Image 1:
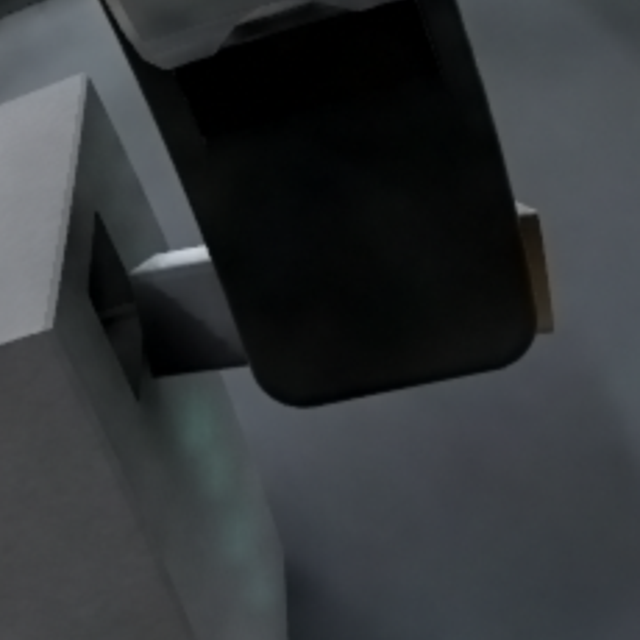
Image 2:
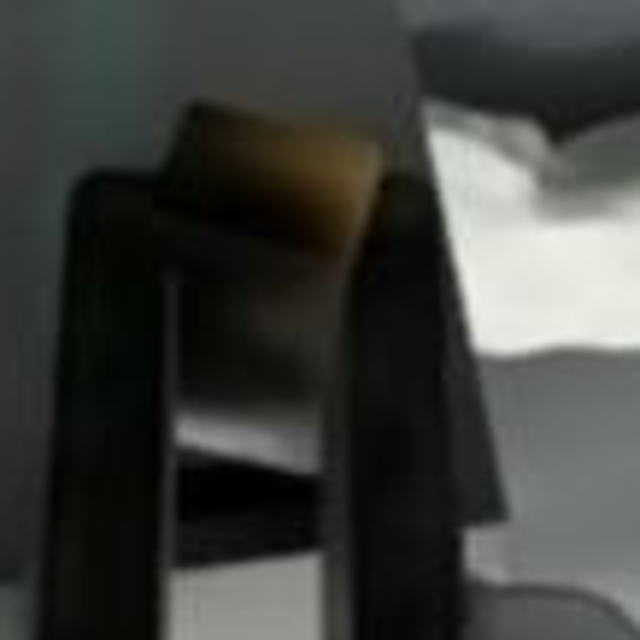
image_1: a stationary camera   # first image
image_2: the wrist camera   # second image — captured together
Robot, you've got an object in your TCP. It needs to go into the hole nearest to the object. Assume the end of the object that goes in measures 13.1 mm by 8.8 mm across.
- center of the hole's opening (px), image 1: x=117, y=302
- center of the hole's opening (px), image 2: x=251, y=443
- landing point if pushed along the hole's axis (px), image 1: x=125, y=321
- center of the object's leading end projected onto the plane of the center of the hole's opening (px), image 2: x=252, y=421
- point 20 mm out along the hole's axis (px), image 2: x=245, y=344
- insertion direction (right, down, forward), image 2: [0.00, 0.56, 0.83]
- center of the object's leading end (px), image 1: x=155, y=313
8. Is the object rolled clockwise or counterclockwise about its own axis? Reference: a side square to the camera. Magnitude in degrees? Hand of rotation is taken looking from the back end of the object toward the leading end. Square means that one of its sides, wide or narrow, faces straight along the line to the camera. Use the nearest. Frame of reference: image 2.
clockwise, 11.1 degrees
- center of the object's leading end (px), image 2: x=251, y=409
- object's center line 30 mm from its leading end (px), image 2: x=268, y=192
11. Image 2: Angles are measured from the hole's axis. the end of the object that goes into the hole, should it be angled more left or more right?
right
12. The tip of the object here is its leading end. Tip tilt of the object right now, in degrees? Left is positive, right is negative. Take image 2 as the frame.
+3.8°
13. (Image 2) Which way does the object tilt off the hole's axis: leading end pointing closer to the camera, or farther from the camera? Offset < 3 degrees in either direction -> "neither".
closer
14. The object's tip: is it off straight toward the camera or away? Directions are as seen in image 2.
Toward, by 5.9°.
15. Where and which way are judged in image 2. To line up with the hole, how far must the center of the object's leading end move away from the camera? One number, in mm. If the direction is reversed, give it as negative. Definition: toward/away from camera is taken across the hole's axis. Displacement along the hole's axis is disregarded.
-1.9
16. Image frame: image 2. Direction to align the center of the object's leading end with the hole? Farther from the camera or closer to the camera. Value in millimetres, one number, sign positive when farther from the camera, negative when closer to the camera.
-1.9
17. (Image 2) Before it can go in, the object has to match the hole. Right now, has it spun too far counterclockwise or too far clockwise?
clockwise
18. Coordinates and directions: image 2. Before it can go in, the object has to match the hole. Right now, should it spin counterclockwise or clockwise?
counterclockwise
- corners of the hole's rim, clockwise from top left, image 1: x=95, y=206, x=143, y=308, x=139, y=407, x=86, y=294
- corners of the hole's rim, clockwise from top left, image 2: x=147, y=391, x=337, y=365, x=359, y=495, x=163, y=522
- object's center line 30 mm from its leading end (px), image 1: x=511, y=266
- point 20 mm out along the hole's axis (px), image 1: x=346, y=236
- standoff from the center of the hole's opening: 2.7 mm
